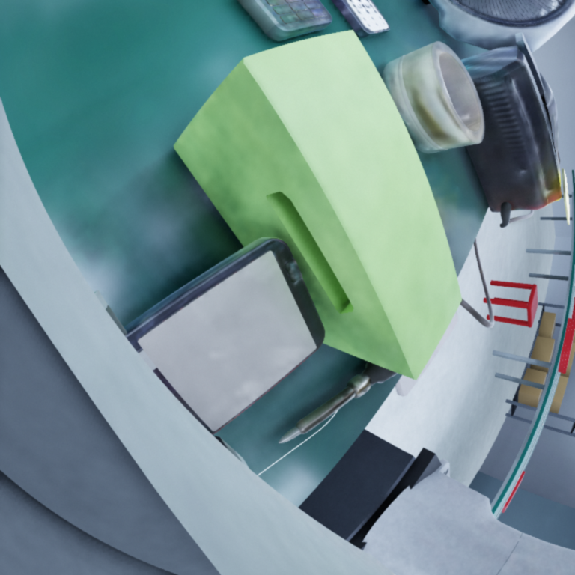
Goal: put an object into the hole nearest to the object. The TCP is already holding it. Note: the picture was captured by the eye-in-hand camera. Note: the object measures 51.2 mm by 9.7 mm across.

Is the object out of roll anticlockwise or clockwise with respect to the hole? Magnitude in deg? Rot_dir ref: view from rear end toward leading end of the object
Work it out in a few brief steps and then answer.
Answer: Across its leading end, its midline runs from (280, 237) to (324, 336)
Matched to the hole, that would run from (279, 237) to (324, 337)
So it's rolled about 1° clockwise
Final answer: clockwise, 1°
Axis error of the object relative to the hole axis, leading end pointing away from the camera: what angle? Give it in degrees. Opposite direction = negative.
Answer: +4
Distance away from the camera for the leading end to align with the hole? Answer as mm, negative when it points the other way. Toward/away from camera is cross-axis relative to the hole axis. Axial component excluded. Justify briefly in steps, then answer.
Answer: Leading end at (304, 291), hole at (316, 261)
Gap along the axis ≈ 4.5 mm
Pushed straight in, it lands at (311, 283)
Its miss has a component of 19.2 px further from the camera
Scale that way ≈ 1.22 px/mm
Offset = 19.2 / 1.22 = 15.7 mm
Final answer: -15.7
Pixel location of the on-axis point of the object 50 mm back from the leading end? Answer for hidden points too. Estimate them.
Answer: (193, 375)
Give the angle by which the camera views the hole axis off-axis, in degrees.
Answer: 62°
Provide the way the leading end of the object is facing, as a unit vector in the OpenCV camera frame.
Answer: [0.74, -0.54, 0.39]
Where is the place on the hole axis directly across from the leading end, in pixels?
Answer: (307, 269)
